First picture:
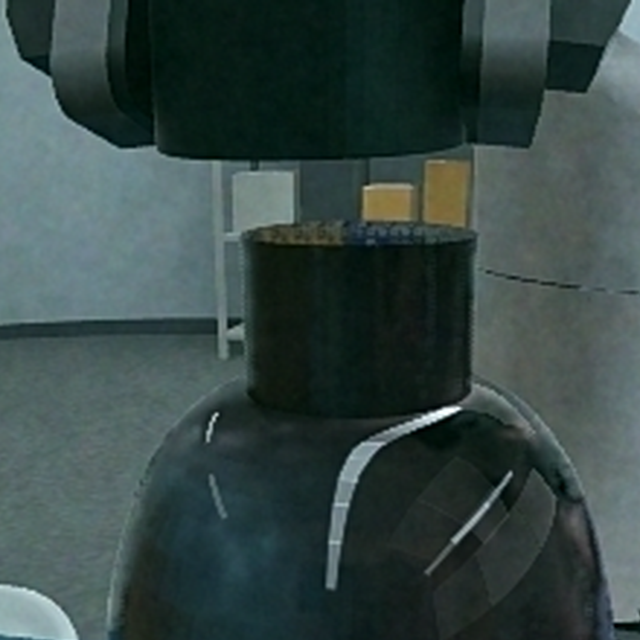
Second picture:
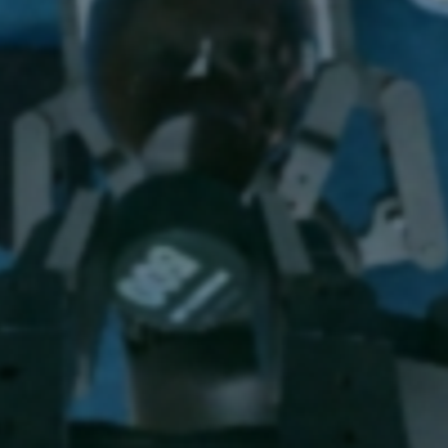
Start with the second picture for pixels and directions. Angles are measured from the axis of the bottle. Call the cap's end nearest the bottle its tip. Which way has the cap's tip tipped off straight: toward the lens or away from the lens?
Toward the lens, by 7.3°.
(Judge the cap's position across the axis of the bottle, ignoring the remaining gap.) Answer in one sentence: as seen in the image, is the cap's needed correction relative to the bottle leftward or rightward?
Its needed correction is rightward.
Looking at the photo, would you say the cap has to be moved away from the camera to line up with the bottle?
No
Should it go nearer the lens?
Yes
